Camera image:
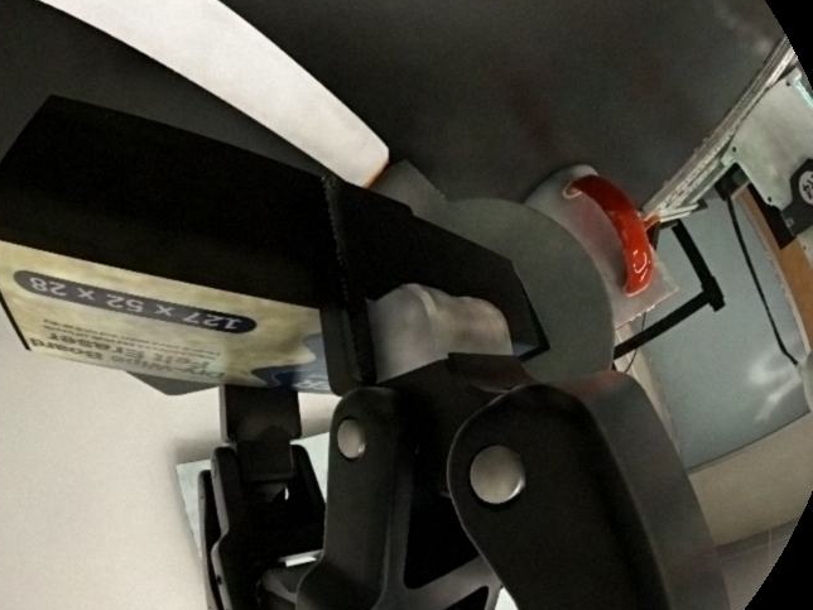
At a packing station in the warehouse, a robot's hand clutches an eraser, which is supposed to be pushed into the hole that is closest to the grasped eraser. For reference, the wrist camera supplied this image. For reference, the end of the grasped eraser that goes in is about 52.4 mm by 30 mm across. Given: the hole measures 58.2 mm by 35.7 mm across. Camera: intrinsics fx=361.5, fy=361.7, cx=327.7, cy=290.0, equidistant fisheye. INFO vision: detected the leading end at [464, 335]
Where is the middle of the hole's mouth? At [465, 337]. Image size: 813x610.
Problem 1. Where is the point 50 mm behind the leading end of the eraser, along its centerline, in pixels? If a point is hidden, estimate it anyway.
[343, 310]
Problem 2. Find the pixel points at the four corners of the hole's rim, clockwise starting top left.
[386, 328], [512, 261], [553, 347], [415, 408]
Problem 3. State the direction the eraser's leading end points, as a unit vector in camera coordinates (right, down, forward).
[0.85, 0.20, 0.49]
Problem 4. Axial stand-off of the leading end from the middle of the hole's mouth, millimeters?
Unclear from nearly end-on: probably 5 to 20 mm. A side view would help.
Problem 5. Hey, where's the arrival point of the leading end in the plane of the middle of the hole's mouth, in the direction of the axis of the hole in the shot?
[472, 338]
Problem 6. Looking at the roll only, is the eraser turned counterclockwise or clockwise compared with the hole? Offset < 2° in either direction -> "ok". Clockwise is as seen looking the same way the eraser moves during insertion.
Clockwise
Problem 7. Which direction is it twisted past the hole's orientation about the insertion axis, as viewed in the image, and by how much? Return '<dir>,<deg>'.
clockwise,4
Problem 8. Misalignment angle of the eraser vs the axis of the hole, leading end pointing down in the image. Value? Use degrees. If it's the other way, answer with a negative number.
+5
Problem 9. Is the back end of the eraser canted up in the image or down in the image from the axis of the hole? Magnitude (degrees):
Up, 5°
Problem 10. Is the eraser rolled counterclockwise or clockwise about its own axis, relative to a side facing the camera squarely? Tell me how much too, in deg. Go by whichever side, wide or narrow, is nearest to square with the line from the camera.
Counterclockwise, 32°
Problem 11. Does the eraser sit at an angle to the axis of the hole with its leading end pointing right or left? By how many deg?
Right, 24°
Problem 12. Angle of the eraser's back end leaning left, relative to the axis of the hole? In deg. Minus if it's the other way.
+24
